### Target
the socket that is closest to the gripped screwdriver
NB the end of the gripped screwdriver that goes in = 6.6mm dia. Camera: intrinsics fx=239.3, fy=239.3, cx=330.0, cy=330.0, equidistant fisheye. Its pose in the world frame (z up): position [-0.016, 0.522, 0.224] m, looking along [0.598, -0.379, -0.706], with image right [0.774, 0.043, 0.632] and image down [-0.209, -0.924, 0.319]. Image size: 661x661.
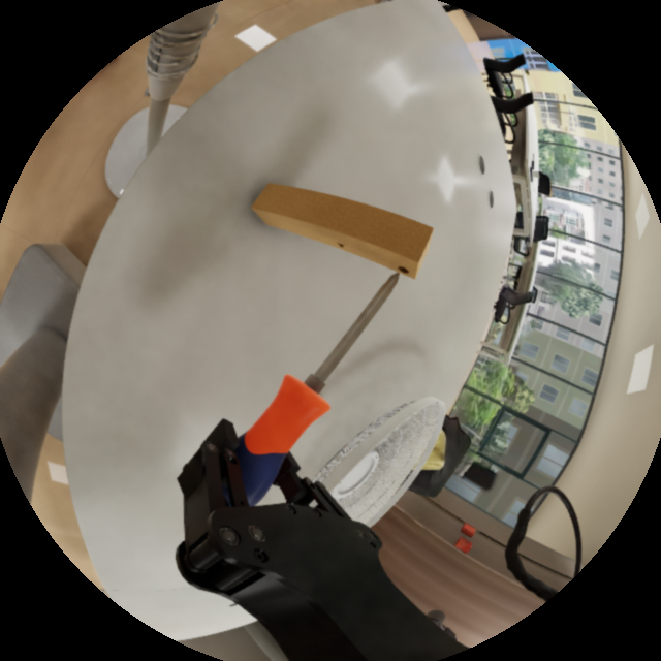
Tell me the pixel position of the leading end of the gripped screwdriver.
(398, 273)
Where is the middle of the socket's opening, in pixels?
(403, 269)
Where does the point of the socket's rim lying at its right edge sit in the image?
(408, 272)
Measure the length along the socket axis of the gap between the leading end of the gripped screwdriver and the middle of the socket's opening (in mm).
4 mm
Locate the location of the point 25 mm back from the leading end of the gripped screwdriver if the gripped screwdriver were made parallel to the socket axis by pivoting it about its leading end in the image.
(380, 310)
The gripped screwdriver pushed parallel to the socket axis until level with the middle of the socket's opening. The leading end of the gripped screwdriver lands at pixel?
(401, 267)
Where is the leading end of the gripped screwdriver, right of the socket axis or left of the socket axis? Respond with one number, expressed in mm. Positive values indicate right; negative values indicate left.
-2
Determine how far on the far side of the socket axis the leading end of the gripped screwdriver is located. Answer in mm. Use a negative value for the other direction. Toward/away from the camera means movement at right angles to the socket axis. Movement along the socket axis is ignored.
-2
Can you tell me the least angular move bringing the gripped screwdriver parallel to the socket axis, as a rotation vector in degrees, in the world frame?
[0, 0, 14]
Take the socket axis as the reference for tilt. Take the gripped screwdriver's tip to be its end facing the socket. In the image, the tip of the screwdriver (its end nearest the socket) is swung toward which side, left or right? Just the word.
right
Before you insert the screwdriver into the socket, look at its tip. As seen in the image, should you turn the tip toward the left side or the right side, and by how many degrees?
The left side, 9 degrees
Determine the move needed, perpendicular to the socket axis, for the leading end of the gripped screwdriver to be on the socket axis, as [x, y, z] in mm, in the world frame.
[2.1, -1.4, 0.2]
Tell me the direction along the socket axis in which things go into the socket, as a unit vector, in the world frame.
[0.56, 0.83, 0.00]
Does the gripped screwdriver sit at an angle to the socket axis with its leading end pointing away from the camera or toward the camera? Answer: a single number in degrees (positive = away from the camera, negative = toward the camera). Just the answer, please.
11
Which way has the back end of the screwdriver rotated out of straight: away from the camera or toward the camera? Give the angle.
Toward the camera, 11°
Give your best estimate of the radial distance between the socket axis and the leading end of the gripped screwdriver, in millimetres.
3 mm
